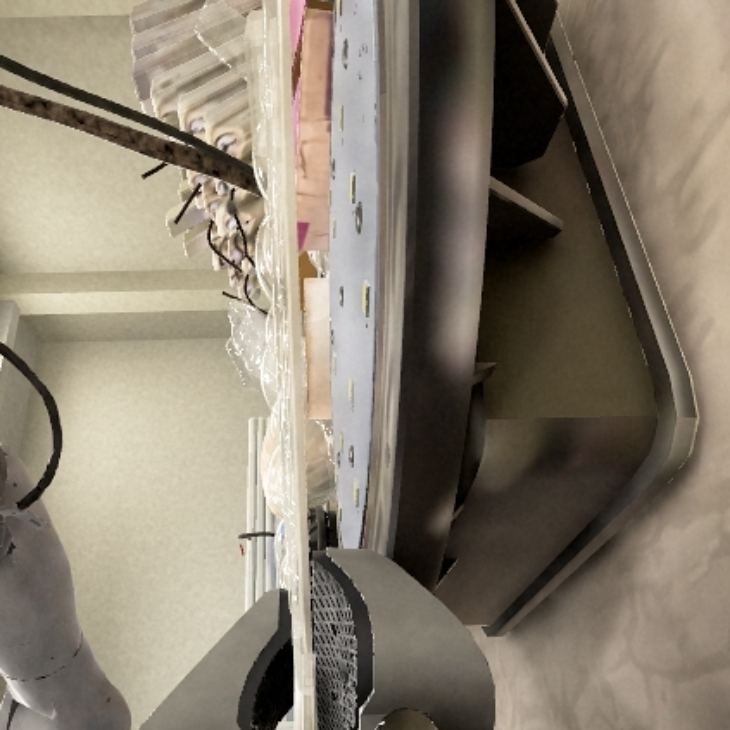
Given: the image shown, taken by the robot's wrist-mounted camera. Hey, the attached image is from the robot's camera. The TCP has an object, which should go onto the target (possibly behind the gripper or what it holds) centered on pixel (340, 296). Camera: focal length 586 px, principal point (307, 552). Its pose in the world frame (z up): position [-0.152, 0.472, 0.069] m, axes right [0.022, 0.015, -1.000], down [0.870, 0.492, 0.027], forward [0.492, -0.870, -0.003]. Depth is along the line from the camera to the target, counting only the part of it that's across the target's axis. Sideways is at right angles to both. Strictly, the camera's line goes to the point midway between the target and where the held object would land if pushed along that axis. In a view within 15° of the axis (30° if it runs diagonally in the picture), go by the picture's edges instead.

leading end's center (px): (302, 364)
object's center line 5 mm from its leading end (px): (286, 365)
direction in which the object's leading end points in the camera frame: [1.00, -0.04, 0.00]
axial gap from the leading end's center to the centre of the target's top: 11.4 mm
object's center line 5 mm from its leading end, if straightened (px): (286, 365)
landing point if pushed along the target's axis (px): (338, 363)
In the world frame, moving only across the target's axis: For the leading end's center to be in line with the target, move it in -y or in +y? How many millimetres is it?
Unclear from this view: somewhere between 1.0 mm +y and 17.0 mm +y. A closer look or another angle would help.
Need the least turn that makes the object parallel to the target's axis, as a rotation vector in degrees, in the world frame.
[0, -1, 0]
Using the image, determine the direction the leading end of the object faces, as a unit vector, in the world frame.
[-0.01, 0.00, -1.00]
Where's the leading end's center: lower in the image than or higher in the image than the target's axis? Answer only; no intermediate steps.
lower
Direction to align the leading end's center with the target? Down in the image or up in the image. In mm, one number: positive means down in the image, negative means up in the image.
-18.7
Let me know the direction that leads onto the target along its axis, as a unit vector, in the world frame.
[0.00, 0.00, -1.00]
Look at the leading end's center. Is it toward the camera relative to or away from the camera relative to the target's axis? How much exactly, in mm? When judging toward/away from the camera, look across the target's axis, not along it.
Can't tell exactly from this view: somewhere between 4.0 mm away and 28.0 mm away. A closer look or another angle would help.
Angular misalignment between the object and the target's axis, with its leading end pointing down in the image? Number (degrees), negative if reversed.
-1
